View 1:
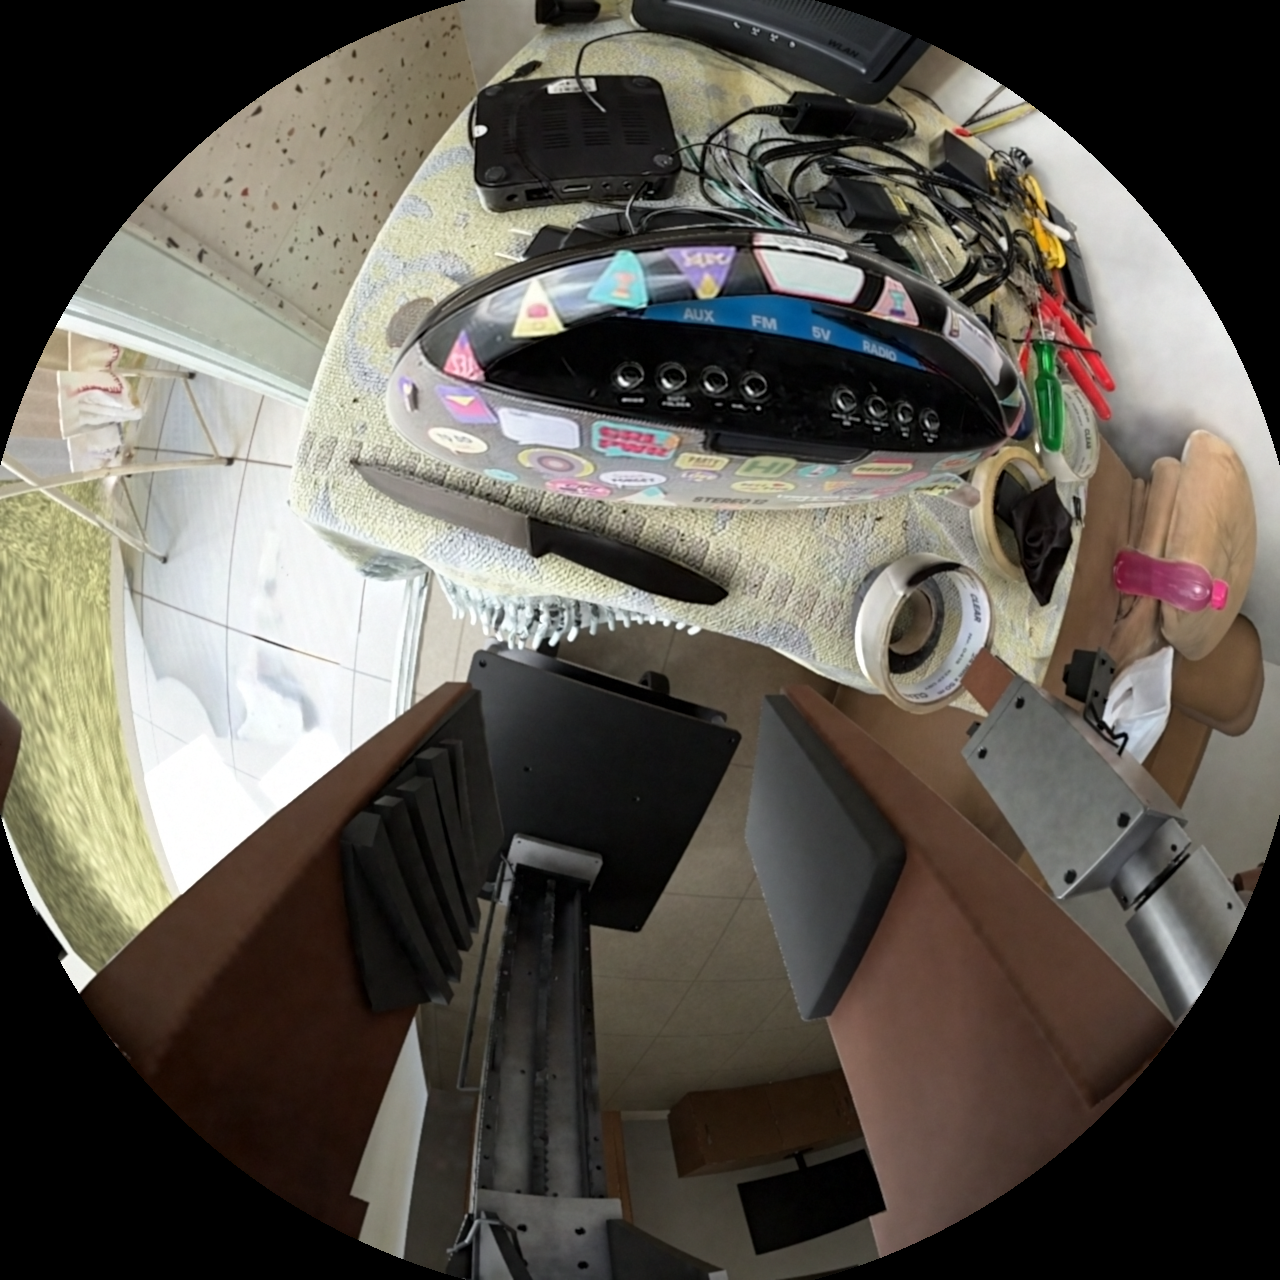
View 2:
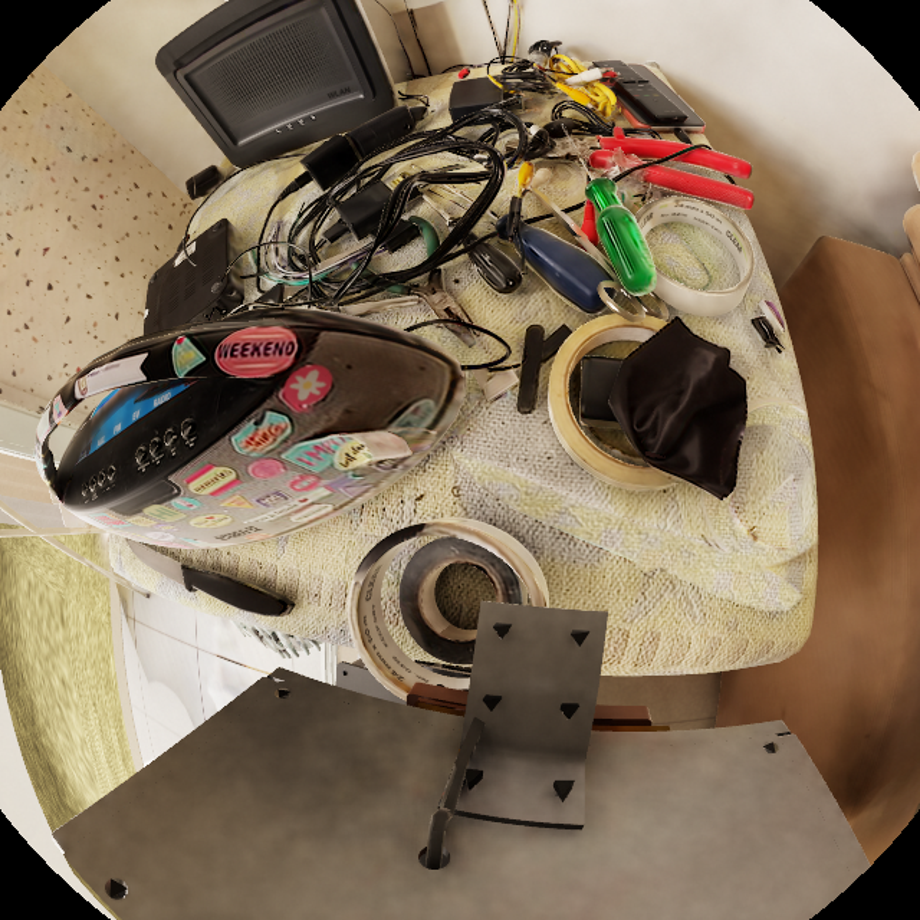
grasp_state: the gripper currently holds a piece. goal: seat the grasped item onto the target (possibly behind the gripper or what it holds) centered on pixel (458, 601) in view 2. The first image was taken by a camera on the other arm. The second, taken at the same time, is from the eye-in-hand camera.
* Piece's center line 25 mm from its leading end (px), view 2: [442, 620]
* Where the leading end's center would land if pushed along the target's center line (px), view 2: [459, 603]
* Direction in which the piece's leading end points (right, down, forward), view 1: [-0.08, -0.33, 0.94]
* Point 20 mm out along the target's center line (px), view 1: [928, 627]
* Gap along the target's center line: 8.2 mm
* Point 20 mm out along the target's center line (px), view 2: [448, 608]
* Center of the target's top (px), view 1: [908, 621]

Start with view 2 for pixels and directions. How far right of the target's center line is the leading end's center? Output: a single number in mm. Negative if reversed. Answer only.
0.5
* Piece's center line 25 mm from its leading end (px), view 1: [941, 638]
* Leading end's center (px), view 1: [916, 625]

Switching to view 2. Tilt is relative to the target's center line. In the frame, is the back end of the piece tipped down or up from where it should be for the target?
down

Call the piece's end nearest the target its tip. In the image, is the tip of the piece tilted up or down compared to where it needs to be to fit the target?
up
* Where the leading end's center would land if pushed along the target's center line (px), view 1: [908, 622]
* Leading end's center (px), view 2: [455, 605]
